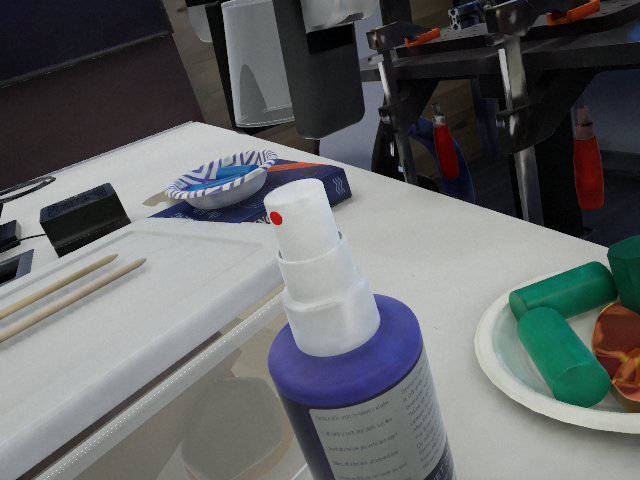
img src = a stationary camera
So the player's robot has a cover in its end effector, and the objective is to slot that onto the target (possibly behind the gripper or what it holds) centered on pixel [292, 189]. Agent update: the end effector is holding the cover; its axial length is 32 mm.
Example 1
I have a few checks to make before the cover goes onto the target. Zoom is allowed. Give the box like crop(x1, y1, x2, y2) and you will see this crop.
crop(110, 0, 410, 300)
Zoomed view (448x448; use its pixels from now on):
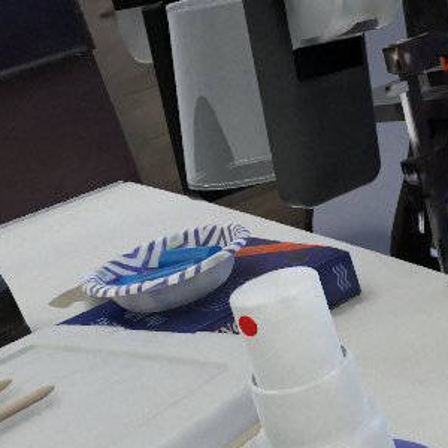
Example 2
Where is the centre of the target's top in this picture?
(272, 283)
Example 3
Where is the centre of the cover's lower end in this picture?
(253, 172)
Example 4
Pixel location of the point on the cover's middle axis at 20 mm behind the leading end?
(231, 64)
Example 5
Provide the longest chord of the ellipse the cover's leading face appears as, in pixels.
133
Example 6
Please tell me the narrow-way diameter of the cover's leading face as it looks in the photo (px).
22
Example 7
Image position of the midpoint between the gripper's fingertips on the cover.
(280, 188)
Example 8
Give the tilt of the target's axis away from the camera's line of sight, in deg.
73
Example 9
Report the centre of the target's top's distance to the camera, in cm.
14.7 cm
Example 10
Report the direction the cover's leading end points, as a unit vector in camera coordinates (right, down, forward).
[0.17, 0.90, 0.40]
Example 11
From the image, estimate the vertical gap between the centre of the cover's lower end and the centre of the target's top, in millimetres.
19
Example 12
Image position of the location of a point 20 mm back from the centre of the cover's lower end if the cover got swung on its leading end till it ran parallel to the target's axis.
(219, 67)
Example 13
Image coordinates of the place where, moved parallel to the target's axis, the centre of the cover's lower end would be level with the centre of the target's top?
(282, 261)
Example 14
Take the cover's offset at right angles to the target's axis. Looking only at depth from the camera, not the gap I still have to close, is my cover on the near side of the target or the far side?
It's on the far side.
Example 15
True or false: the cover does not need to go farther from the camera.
True
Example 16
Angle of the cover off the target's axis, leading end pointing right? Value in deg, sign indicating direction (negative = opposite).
-6
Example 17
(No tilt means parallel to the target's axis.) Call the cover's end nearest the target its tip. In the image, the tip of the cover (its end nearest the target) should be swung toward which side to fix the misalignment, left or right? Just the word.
right
